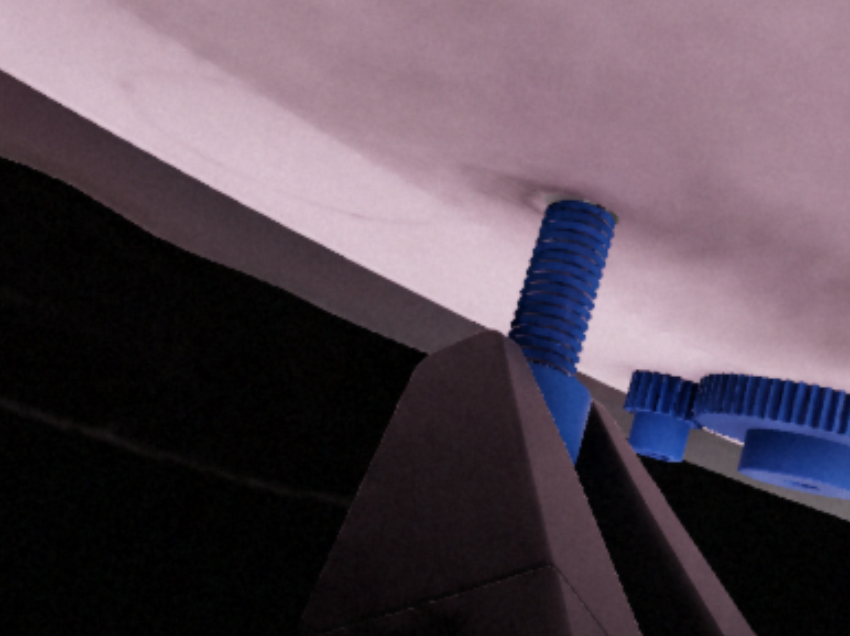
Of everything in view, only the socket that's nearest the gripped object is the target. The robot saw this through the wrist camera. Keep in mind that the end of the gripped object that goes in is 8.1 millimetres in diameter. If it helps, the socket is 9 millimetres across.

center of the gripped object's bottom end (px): (580, 217)
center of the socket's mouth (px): (580, 210)
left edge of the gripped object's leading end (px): (545, 207)
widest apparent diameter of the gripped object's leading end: 72 px
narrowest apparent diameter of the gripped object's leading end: 32 px
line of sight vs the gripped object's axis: 63°
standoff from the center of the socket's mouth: 2 mm
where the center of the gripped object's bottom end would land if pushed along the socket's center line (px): (584, 205)

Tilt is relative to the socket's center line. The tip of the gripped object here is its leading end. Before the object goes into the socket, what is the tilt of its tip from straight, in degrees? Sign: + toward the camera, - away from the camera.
-11°

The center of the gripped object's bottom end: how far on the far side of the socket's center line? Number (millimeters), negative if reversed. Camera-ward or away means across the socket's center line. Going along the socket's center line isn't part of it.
-3

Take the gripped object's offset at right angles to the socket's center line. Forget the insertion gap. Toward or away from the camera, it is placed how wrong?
Too much toward the camera
